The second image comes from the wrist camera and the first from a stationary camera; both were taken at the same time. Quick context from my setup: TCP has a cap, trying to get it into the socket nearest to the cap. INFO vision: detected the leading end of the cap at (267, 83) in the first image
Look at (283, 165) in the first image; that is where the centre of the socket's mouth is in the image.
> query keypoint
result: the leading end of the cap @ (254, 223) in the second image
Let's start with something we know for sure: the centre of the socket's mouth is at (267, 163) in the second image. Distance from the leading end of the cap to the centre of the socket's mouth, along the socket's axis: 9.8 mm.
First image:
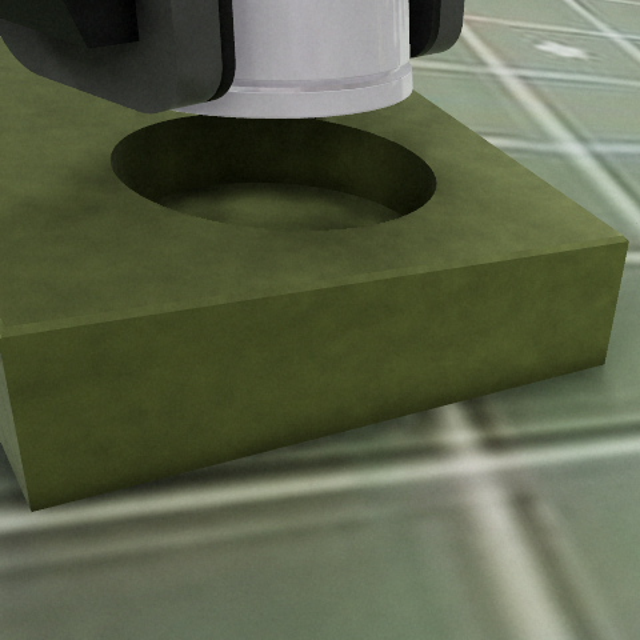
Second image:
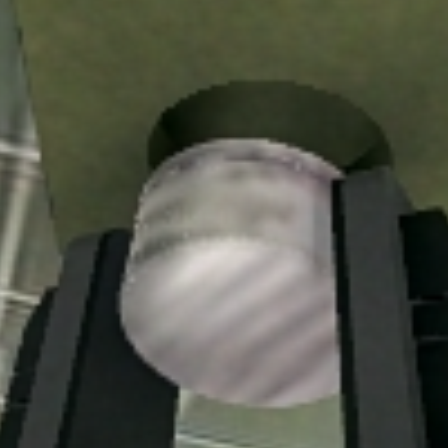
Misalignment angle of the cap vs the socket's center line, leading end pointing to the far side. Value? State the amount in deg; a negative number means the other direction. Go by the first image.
-5
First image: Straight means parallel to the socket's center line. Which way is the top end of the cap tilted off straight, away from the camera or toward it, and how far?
Away from the camera, 5 degrees
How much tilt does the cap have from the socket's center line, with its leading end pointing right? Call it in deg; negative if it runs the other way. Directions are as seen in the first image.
+5
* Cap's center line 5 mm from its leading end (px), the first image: (262, 36)
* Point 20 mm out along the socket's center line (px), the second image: (265, 297)
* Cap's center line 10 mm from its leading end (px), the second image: (248, 289)
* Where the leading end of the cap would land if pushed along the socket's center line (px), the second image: (256, 162)
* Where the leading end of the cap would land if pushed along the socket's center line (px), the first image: (269, 166)
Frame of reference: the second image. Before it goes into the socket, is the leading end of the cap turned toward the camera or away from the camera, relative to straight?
away
